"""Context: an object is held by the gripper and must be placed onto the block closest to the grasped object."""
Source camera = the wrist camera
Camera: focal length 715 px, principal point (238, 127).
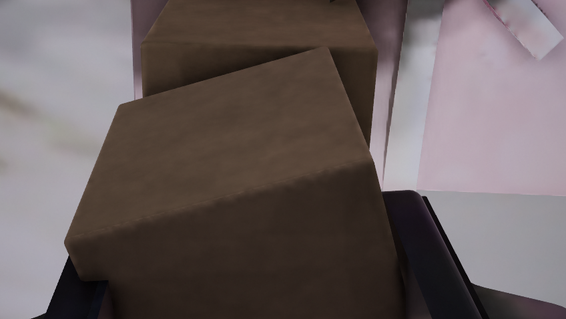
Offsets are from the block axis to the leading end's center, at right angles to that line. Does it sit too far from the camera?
No.

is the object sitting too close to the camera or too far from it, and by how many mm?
too close to the camera, 1 mm

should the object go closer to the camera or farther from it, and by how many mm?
farther from the camera, 1 mm

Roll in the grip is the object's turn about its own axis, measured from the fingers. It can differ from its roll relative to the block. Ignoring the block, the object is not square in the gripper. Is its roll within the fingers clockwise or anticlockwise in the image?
Anticlockwise

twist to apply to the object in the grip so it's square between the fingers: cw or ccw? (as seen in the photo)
cw

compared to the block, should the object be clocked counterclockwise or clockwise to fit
clockwise

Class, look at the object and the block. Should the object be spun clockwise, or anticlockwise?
clockwise

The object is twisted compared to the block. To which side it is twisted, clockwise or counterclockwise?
Counterclockwise

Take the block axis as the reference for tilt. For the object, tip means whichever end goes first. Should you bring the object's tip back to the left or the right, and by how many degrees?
The right, 3°

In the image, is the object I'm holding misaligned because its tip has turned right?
No

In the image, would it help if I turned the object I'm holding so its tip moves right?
Yes
